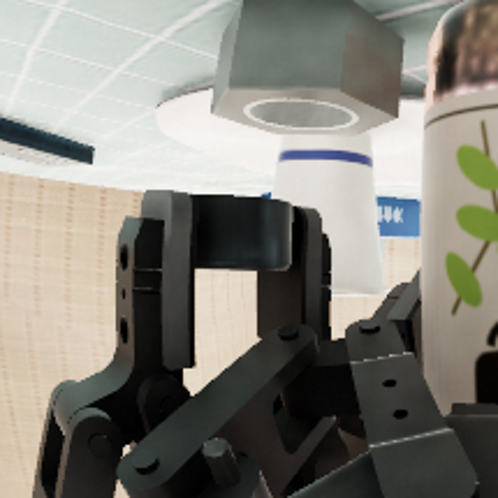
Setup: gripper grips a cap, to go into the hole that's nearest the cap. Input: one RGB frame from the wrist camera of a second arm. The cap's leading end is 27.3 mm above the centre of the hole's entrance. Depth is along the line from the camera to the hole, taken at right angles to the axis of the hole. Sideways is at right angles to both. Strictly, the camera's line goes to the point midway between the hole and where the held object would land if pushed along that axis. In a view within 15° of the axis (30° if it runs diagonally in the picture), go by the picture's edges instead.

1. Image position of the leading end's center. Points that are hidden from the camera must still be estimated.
(233, 200)
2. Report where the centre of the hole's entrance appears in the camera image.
(300, 115)
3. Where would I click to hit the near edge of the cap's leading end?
(229, 194)
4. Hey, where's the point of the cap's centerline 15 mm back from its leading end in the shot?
(232, 262)
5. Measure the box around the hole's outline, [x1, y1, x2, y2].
[249, 100, 352, 128]
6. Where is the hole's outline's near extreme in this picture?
(305, 101)
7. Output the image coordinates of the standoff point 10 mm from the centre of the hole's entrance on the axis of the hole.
(298, 149)
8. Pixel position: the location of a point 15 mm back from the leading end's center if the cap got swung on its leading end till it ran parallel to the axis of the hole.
(232, 262)
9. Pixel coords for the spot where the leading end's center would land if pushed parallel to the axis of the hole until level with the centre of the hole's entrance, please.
(243, 92)
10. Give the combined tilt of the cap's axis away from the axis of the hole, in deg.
0°
